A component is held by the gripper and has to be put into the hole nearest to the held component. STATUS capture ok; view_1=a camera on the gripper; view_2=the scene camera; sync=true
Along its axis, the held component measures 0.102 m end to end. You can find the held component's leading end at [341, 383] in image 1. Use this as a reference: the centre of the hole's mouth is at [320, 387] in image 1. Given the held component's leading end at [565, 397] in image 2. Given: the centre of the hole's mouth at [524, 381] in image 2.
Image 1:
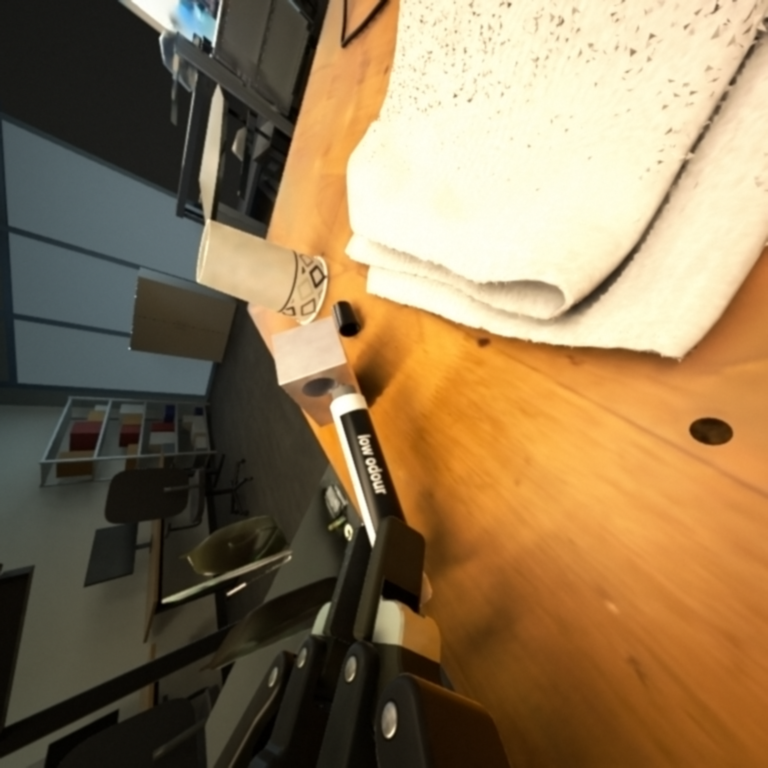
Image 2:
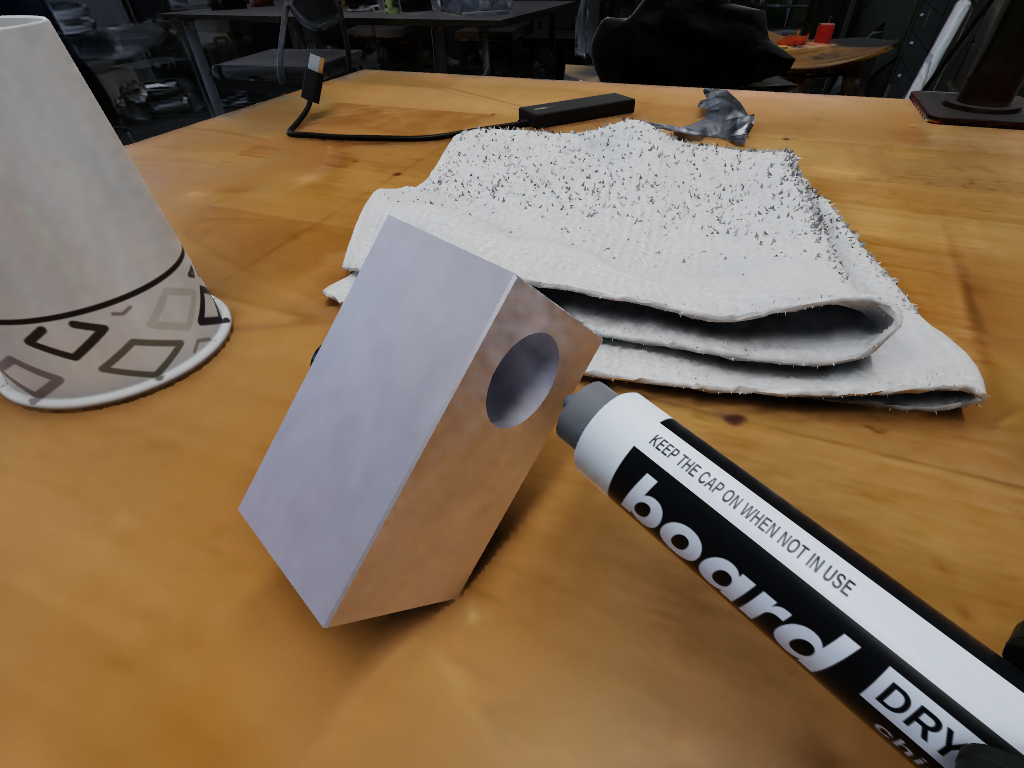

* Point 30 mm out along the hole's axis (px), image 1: [332, 437]
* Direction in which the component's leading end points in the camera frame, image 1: [-0.34, -0.86, 0.37]
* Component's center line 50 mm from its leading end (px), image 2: [805, 590]
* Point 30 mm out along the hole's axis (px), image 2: [669, 471]
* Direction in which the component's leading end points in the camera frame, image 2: [-0.65, -0.55, 0.53]
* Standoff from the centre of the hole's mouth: 2.6 mm
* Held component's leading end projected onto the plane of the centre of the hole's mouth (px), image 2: [555, 391]
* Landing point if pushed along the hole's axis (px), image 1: [340, 380]
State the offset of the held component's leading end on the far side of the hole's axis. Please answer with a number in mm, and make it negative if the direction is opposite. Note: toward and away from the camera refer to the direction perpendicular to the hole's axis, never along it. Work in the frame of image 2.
11.9
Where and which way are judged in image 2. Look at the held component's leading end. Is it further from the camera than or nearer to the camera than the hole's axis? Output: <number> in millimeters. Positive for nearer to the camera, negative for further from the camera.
-11.9
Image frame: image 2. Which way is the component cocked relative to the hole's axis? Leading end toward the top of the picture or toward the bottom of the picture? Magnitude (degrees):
Up, 7 deg
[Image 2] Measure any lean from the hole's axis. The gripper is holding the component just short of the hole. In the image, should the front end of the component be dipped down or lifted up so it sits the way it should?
down
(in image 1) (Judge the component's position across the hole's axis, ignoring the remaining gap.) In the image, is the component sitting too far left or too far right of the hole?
Right
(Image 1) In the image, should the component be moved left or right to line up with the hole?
Left
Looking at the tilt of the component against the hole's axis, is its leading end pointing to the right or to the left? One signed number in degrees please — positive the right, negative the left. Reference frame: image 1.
-1
